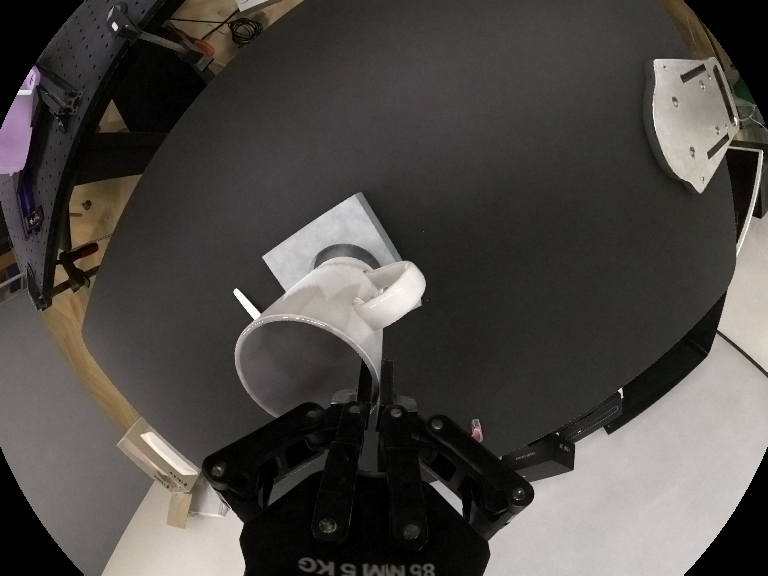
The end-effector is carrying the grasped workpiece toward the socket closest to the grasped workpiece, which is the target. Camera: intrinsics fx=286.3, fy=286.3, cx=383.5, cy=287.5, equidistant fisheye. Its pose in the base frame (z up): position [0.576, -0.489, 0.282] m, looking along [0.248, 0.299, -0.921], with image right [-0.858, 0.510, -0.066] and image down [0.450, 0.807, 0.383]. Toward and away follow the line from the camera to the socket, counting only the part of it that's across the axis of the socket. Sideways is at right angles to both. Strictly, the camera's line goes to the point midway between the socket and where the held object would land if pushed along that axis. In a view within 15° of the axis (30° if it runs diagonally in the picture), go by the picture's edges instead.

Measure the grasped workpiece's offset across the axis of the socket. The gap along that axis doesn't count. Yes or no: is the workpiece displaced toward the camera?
No
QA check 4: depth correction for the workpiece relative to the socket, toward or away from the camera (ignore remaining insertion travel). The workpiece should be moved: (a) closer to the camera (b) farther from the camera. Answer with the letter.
a
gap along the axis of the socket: 3 mm
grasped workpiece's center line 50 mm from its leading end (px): [333, 316]
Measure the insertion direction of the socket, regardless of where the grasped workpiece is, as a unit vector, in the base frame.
[0.00, 0.00, -1.00]
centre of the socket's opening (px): [345, 281]
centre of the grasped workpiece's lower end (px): [346, 291]
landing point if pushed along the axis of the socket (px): [347, 290]
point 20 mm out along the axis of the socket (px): [341, 290]
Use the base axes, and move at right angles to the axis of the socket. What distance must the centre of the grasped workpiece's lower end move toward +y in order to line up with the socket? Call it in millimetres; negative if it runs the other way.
-8
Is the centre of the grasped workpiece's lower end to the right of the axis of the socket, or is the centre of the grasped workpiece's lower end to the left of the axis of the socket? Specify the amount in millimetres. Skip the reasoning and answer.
right, 5 mm
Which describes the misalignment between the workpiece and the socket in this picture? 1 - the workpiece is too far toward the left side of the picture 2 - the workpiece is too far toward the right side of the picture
2
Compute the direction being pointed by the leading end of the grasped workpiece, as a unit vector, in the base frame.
[-0.01, 0.01, -1.00]
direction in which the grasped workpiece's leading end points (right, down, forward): [0.08, -0.38, 0.92]
